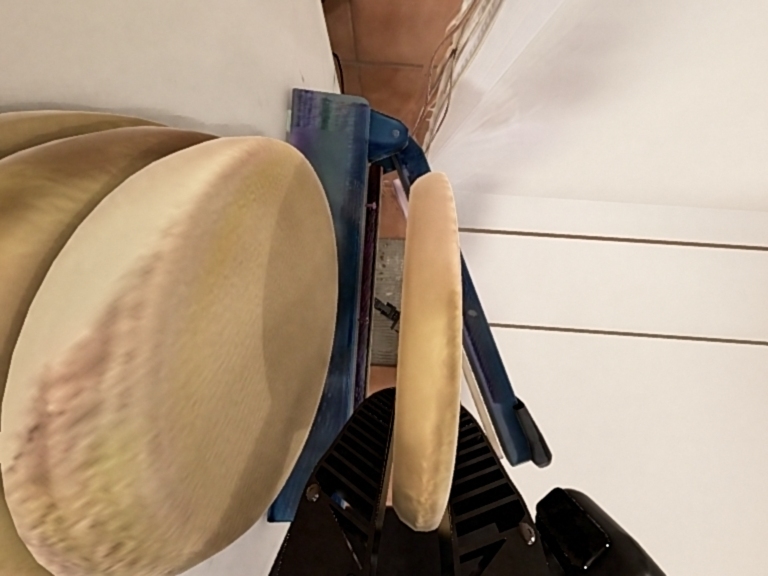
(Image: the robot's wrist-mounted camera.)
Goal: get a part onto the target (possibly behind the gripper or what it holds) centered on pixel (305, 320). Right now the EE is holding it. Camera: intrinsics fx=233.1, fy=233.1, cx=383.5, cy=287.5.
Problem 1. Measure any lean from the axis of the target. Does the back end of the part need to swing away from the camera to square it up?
Yes
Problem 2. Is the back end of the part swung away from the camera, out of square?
No
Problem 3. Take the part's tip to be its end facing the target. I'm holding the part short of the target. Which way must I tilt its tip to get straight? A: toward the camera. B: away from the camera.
A
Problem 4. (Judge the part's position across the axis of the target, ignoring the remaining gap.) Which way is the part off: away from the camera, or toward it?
away
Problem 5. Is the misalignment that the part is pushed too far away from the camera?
Yes
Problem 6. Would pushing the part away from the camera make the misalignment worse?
Yes
